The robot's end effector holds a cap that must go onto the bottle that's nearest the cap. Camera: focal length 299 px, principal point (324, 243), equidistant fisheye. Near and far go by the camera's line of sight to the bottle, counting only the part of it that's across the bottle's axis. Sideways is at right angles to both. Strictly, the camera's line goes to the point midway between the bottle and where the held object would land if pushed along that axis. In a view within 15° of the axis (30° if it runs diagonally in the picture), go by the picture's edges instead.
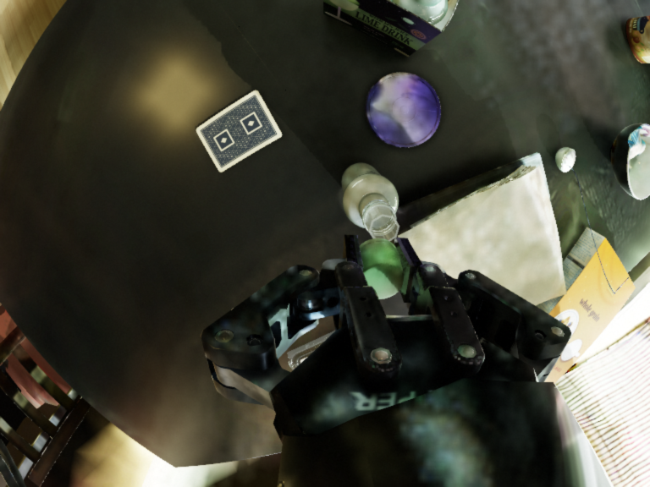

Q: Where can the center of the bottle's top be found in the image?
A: (384, 229)
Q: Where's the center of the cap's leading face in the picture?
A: (376, 256)
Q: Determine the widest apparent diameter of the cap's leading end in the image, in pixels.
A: 44 px
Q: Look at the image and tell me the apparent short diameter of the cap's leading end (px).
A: 35 px
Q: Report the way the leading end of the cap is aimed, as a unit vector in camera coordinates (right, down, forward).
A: [0.03, -0.56, 0.83]
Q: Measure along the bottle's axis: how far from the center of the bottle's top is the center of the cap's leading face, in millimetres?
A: 29 mm
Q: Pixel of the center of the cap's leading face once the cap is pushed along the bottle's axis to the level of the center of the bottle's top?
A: (370, 237)
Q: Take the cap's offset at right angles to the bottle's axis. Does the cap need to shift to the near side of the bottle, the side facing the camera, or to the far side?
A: near
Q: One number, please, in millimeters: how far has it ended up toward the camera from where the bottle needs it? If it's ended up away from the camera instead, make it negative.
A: -2 mm
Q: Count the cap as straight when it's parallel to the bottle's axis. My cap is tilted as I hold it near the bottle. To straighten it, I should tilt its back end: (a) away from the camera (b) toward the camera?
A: b
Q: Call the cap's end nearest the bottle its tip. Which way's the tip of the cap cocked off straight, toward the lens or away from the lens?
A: Toward
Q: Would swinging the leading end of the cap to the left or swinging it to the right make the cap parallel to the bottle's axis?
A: left
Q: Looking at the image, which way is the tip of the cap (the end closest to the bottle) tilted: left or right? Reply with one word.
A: right
